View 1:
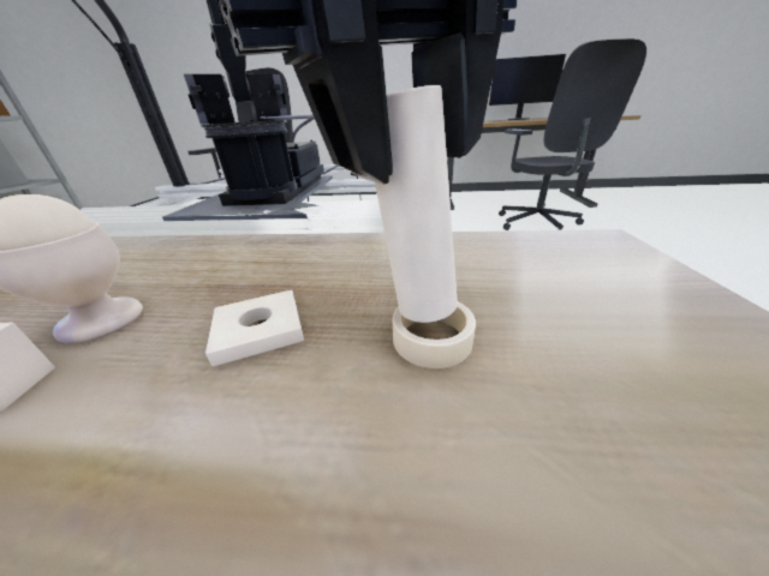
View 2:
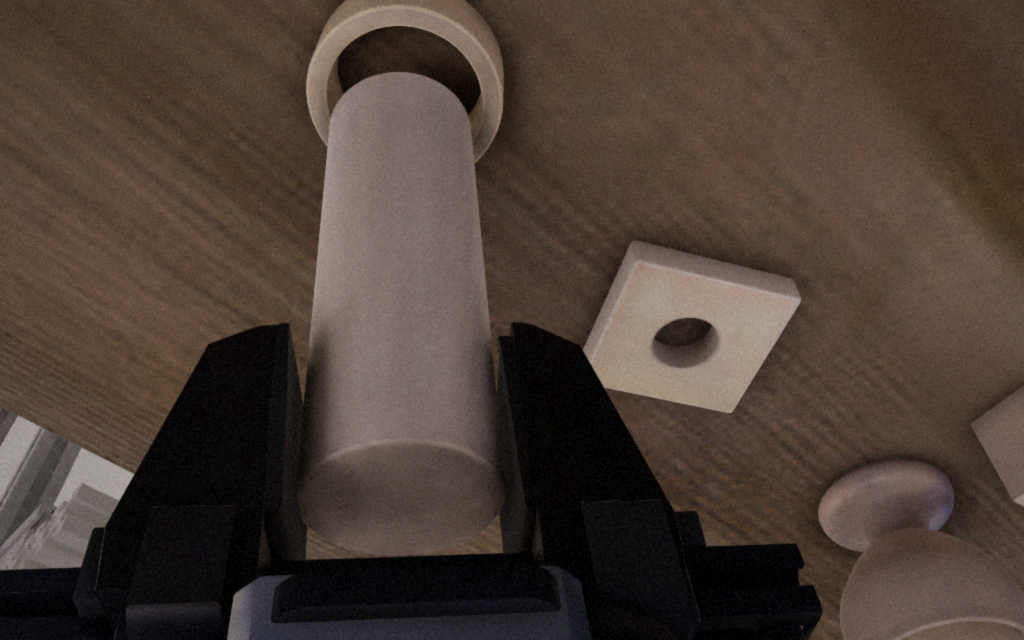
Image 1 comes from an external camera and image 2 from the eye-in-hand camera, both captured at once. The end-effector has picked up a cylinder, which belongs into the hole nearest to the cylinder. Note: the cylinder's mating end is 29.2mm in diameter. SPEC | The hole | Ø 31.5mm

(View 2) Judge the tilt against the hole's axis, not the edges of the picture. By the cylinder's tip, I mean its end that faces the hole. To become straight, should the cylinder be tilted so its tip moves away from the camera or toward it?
It should be tilted so its tip moves away from the camera.

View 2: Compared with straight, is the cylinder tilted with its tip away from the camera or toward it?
It's tilted with its tip toward the camera.

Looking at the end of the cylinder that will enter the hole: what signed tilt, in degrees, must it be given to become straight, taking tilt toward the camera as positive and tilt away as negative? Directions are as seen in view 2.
-5°

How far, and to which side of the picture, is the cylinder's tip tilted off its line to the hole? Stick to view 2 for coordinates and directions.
6° to the left

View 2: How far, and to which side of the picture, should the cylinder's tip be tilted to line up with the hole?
6° to the right

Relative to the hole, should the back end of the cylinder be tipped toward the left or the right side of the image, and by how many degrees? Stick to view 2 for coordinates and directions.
Toward the left side, 6 degrees

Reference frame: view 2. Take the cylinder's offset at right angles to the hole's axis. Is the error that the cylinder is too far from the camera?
Yes

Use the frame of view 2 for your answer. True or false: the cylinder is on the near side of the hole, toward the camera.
False

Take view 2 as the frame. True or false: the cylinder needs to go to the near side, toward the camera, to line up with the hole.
True
